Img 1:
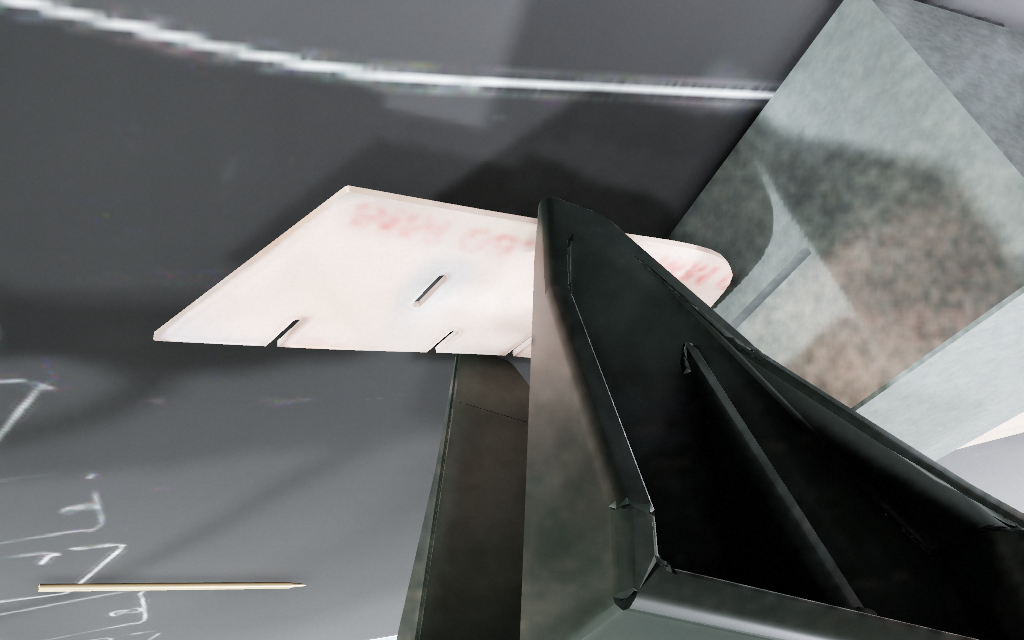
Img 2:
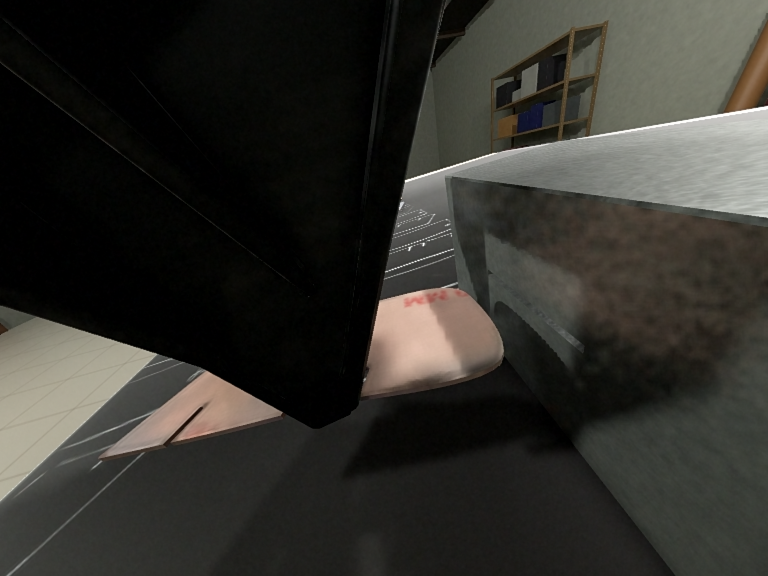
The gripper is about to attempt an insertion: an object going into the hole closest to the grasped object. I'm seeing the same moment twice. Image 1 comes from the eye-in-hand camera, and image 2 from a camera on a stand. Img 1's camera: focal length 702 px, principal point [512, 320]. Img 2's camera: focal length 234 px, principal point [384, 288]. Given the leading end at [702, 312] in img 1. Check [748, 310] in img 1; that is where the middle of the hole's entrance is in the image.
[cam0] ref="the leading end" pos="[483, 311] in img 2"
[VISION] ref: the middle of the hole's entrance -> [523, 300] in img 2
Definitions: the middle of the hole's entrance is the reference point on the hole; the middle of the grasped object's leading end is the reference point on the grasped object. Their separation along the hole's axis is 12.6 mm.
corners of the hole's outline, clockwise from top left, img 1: [806, 244], [811, 253], [700, 364], [697, 356]
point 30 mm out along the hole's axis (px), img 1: [635, 304]
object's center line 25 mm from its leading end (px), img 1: [604, 307]
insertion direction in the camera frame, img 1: [0.92, 0.03, 0.39]
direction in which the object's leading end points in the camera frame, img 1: [0.92, 0.04, 0.39]
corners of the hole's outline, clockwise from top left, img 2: [487, 269], [584, 345], [583, 353], [488, 274]
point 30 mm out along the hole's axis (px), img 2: [427, 327]
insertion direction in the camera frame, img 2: [0.96, -0.28, -0.03]
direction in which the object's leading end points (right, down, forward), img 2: [0.96, -0.28, -0.03]
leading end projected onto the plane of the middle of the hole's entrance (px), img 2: [524, 299]
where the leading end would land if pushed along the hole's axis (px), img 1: [748, 314]
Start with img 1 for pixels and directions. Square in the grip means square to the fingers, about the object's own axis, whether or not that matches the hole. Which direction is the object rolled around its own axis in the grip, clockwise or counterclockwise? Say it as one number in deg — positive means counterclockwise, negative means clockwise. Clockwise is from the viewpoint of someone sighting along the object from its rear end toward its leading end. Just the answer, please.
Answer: -4
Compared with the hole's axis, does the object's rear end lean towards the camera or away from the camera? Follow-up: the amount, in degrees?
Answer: 0°
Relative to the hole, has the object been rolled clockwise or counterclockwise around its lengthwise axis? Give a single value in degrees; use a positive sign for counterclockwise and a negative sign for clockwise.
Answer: 0
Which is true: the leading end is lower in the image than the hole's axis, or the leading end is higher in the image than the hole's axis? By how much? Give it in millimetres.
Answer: 0.9 mm lower
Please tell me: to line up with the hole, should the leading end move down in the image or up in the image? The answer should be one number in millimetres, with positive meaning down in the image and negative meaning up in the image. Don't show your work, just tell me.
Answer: -0.9
